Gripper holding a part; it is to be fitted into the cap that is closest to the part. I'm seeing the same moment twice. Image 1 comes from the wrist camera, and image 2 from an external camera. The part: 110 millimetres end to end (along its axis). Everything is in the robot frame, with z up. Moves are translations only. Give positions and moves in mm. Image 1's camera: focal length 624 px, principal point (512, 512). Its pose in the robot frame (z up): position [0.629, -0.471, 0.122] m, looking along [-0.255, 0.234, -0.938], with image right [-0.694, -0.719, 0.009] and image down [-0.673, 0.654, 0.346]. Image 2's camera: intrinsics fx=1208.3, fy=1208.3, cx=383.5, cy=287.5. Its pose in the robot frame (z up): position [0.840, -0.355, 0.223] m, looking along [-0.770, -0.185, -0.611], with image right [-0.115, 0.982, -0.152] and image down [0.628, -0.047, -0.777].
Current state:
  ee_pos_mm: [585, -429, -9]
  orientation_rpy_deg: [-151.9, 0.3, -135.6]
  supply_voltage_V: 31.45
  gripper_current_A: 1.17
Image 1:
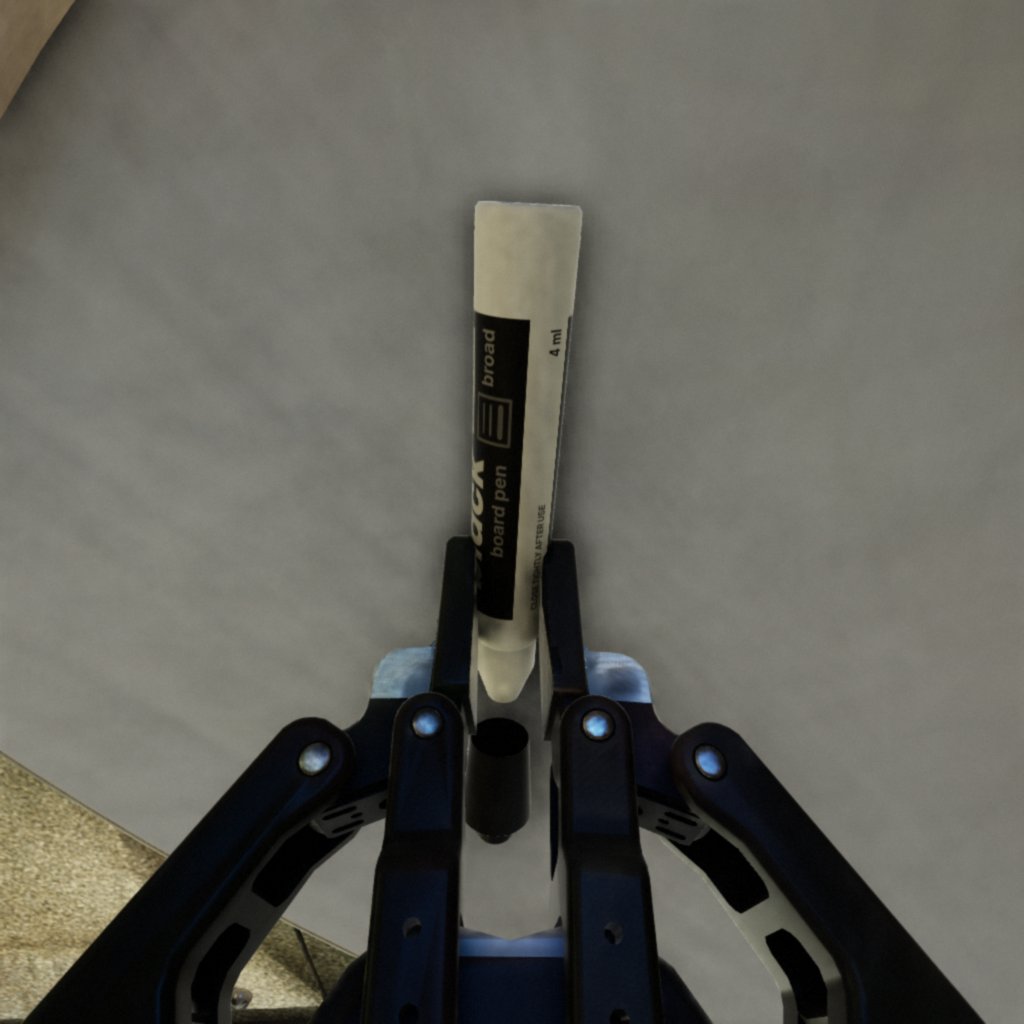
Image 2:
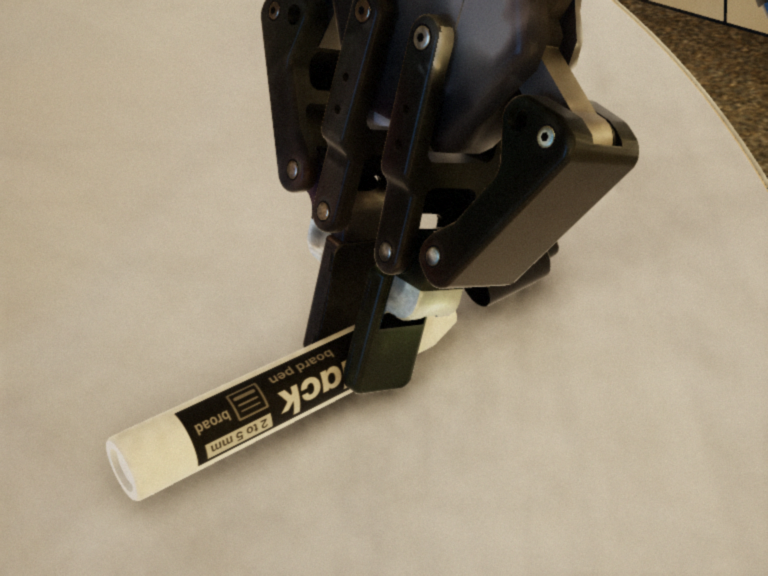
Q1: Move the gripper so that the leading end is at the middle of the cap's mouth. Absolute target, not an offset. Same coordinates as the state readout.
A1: [578, -421, -5]

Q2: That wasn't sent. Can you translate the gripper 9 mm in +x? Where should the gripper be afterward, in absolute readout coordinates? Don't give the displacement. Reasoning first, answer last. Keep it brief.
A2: Now at [585, -429, -9]
Move by [9, 0, 0]
x: 585 + 9 = 594
y: -429 + 0 = -429
z: -9 + 0 = -9
Final answer: [594, -429, -9]

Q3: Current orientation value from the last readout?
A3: [-151.9, 0.3, -135.6]
